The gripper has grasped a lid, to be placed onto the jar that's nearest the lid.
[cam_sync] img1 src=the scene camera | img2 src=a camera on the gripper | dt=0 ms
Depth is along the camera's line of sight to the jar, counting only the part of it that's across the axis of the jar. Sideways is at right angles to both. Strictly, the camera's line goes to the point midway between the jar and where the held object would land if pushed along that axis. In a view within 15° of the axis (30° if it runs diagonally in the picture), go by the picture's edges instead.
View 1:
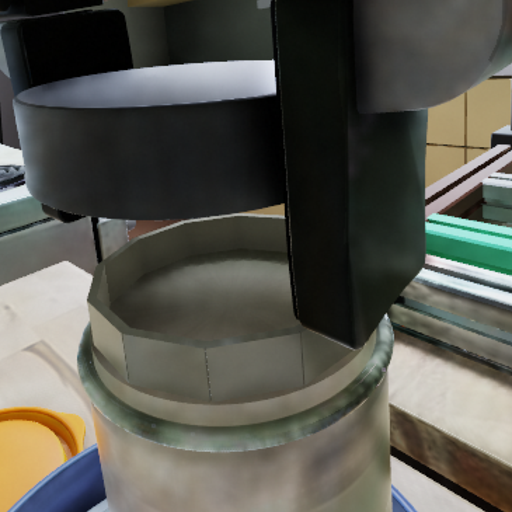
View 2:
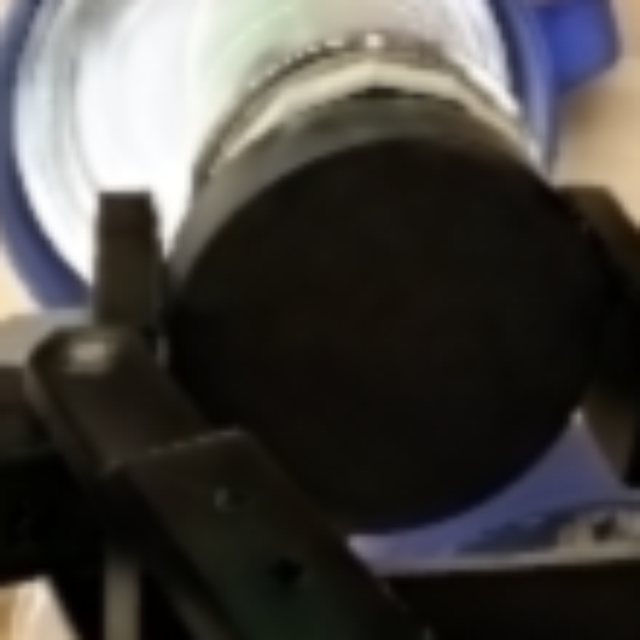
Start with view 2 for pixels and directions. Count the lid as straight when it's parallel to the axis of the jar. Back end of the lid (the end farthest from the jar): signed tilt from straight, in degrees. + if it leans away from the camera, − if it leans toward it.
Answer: 2.0°
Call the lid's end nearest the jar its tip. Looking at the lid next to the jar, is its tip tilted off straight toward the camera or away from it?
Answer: Its tip is tilted off toward the camera.
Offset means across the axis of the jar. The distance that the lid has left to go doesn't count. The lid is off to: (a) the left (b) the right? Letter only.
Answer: a
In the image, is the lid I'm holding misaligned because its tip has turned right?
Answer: No
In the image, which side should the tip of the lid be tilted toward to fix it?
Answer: Right
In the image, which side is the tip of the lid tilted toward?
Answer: Left
